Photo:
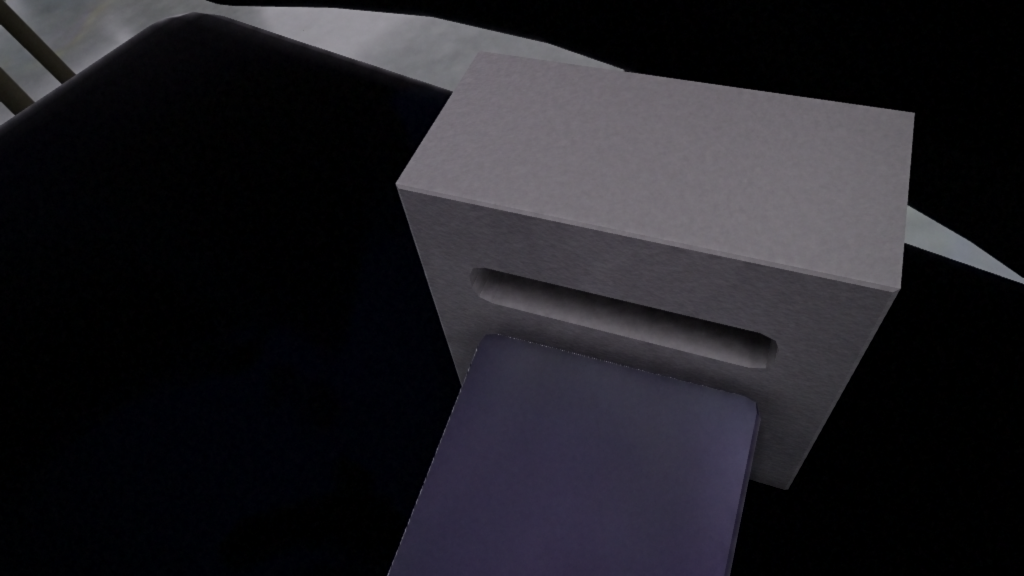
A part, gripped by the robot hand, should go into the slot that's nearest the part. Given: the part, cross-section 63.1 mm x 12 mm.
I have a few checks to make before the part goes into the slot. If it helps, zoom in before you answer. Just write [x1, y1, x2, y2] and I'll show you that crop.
[270, 26, 820, 576]
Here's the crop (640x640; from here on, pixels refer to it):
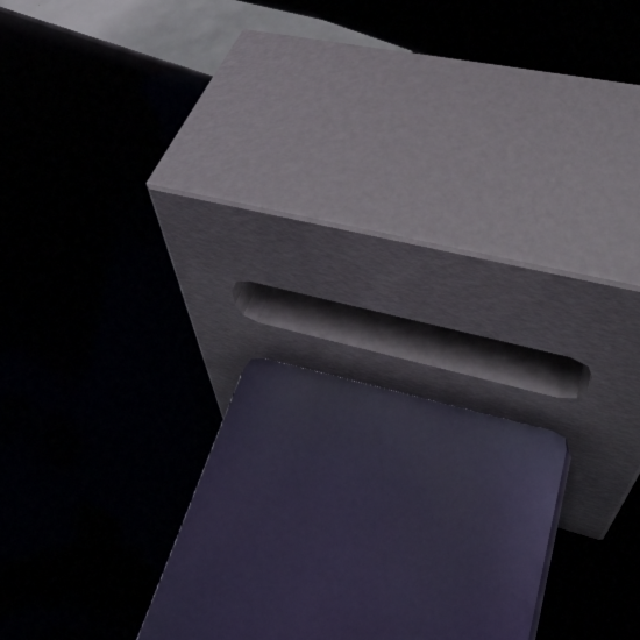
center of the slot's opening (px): (400, 338)
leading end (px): (403, 396)
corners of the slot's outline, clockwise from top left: (228, 276), (597, 363), (582, 403), (238, 317)
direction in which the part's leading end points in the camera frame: [0.33, -0.85, 0.41]
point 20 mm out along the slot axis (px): (366, 436)

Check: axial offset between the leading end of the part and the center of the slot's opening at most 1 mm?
yes
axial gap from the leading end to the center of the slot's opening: 0.9 mm
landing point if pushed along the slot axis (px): (404, 392)
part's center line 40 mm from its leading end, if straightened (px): (337, 597)

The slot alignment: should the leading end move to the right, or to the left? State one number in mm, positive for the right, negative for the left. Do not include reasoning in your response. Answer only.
-3.8

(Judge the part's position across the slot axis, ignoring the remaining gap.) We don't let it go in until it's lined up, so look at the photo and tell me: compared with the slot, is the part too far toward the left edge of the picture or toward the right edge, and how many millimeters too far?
Toward the right edge, 3.8 mm

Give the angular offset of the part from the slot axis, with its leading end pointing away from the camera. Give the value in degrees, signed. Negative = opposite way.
-8

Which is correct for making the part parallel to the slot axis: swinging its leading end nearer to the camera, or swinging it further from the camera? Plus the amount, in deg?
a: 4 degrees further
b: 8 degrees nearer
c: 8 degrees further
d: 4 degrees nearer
c

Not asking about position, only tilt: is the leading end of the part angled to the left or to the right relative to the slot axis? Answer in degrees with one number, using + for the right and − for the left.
-2

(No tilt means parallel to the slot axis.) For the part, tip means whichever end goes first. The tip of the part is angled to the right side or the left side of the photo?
It is angled to the left side.

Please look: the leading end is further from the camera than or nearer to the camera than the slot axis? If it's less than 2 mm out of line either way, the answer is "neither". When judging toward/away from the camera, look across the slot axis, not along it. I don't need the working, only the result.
further
